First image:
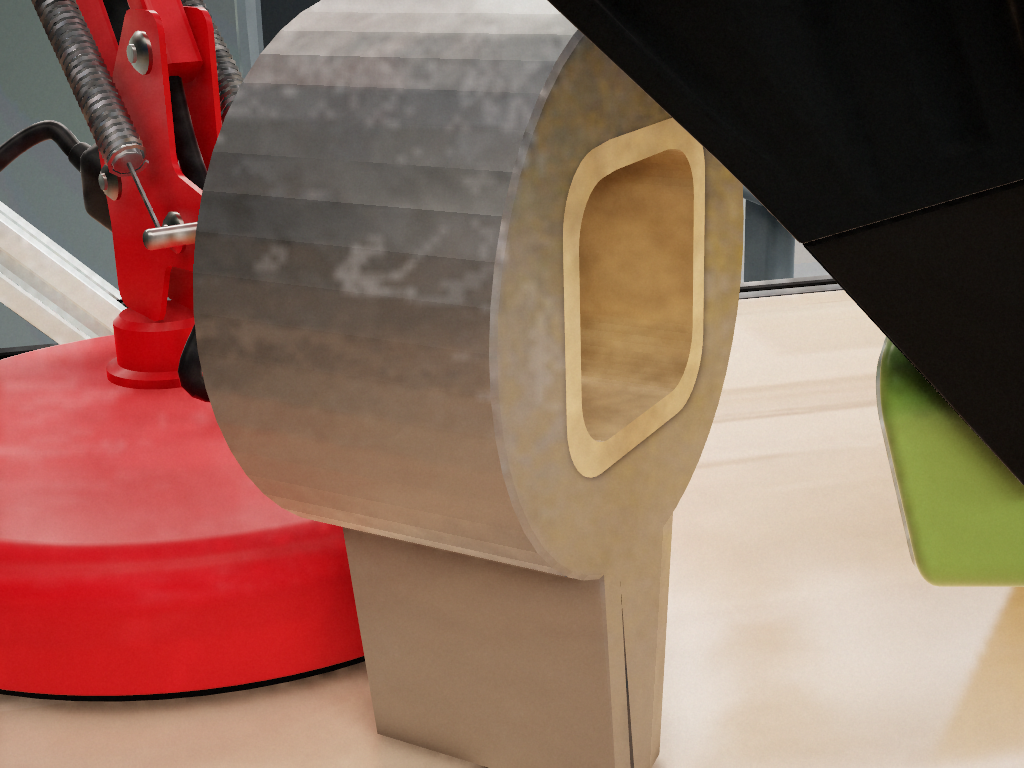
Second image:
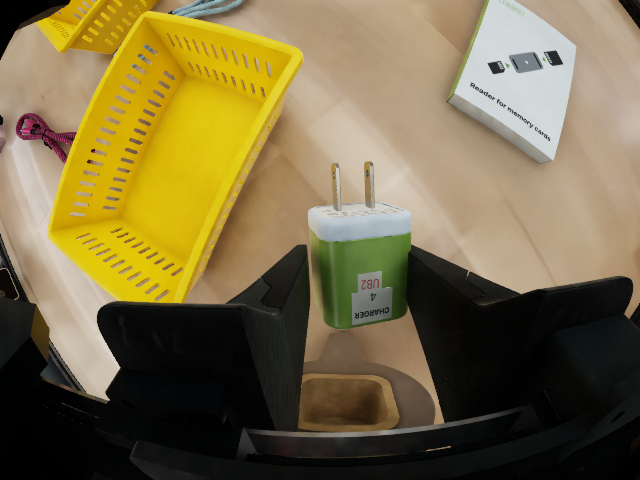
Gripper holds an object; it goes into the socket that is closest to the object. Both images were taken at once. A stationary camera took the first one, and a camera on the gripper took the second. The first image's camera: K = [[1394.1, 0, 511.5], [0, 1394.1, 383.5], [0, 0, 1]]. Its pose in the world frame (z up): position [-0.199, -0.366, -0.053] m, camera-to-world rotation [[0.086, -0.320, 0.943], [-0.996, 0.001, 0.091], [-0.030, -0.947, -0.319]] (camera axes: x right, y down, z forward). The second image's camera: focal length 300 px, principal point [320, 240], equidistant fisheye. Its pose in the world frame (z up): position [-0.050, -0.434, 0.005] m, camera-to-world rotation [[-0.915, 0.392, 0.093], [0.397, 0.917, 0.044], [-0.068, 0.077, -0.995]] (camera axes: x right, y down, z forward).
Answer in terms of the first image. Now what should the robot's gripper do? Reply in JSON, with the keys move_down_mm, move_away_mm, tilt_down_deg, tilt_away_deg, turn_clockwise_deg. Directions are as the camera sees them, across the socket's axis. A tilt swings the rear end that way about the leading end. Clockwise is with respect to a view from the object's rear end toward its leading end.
{"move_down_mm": -11.0, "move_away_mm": 1.7, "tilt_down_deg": 12, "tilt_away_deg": 0, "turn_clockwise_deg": 15}
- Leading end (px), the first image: [914, 416]
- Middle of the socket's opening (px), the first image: [641, 292]
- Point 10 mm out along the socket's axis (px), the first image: [713, 300]
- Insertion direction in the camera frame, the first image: [-0.87, -0.13, 0.48]
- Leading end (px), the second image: [359, 307]
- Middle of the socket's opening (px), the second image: [342, 399]
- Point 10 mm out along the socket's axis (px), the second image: [343, 379]
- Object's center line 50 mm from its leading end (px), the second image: [355, 179]
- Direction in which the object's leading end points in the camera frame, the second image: [0.06, 0.96, 0.26]
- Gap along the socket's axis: 37.2 mm
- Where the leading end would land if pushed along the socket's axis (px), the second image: [353, 387]
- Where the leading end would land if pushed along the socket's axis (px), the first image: [625, 375]

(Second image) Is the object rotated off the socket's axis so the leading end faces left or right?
Right

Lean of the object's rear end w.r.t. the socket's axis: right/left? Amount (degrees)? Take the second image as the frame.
Left, 3°
